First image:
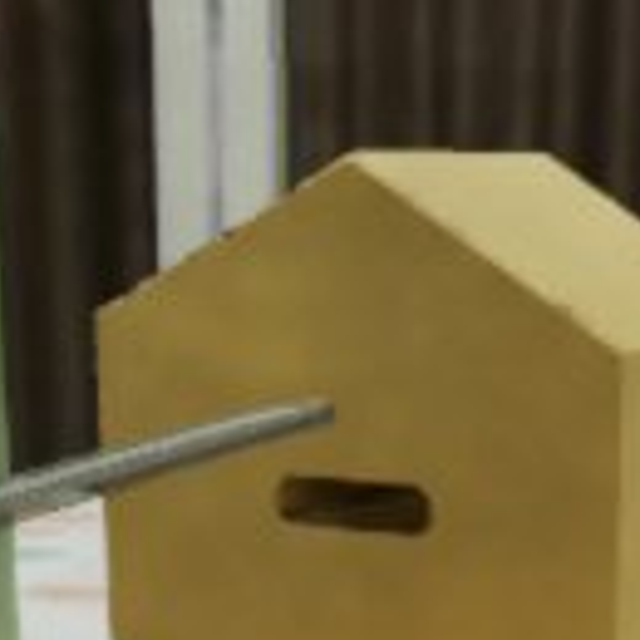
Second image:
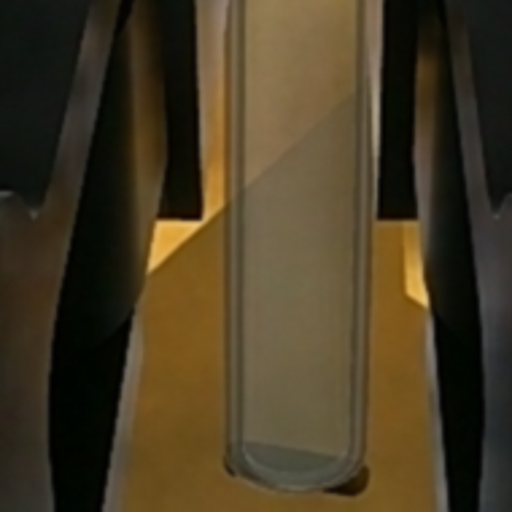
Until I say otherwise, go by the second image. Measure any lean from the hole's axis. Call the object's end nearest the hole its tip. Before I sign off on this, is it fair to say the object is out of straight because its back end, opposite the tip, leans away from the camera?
Yes
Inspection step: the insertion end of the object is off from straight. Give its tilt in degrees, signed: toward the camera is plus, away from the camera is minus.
4°
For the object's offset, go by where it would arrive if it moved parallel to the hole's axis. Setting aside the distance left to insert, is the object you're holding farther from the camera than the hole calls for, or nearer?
Nearer
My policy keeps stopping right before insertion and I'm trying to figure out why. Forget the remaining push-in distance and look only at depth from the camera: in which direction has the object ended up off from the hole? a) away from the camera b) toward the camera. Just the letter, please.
b
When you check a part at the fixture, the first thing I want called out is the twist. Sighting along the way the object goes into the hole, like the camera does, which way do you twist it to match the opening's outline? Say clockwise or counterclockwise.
clockwise
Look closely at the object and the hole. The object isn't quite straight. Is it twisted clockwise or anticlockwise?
anticlockwise
